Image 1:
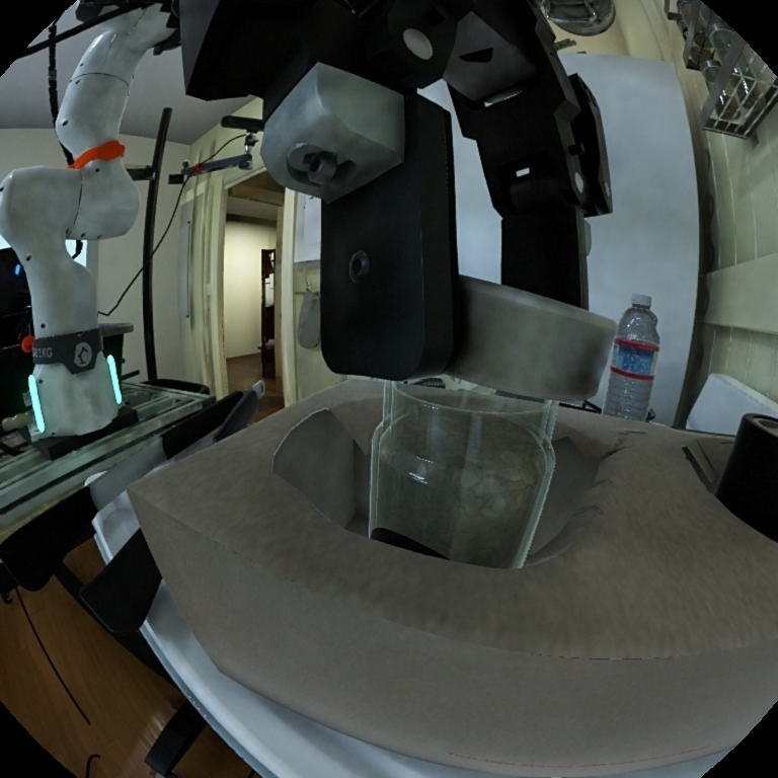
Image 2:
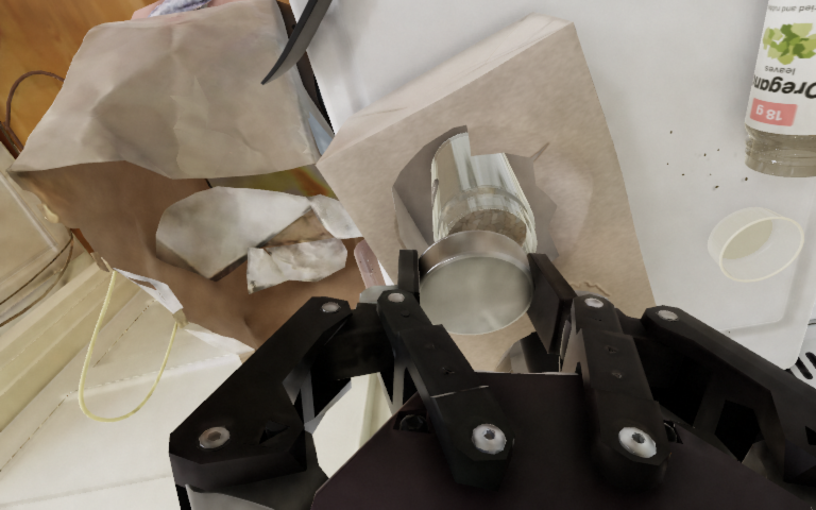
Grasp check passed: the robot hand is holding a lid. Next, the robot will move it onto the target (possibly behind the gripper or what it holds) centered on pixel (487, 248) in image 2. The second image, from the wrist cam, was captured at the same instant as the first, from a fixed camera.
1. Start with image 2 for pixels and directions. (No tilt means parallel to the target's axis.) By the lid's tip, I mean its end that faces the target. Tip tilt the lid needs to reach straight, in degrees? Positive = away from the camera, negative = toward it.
+9°
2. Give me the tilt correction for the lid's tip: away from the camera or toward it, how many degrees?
Away from the camera, 9°
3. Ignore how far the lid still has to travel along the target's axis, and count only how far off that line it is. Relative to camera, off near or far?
Far
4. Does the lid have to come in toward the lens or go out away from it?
in
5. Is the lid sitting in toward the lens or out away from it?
out
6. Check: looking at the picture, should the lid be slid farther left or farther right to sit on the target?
Farther right
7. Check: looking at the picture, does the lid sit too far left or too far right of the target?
Too far left
